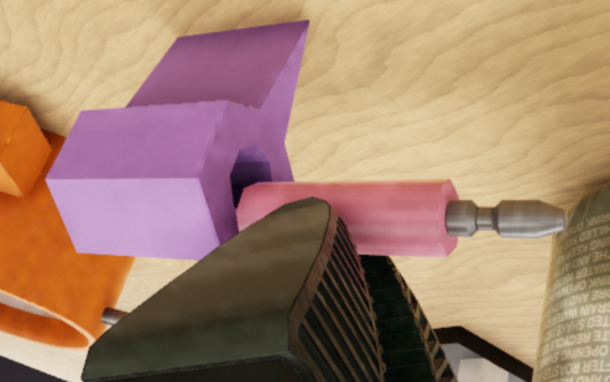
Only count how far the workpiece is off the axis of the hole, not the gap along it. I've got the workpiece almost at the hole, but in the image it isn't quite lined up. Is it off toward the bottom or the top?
bottom
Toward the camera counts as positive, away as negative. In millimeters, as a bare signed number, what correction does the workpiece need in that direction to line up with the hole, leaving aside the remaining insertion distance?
-1.8
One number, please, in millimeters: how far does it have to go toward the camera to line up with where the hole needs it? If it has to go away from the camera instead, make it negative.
-1.8 mm
